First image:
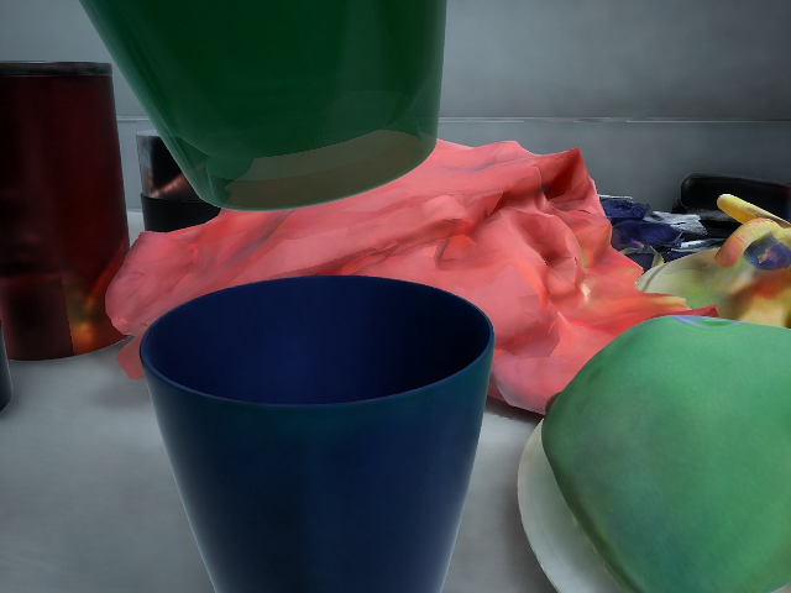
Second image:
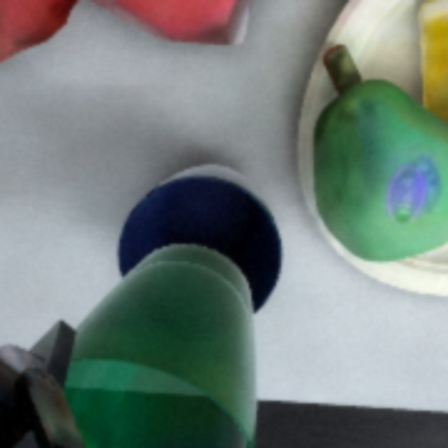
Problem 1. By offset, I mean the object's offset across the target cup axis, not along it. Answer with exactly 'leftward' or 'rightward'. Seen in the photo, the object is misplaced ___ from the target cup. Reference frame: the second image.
rightward
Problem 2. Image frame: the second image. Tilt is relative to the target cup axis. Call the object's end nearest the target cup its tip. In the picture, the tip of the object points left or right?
right
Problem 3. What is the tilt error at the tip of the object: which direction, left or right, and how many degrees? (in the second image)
Right, 3°
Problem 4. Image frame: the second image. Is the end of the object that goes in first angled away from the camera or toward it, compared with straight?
toward
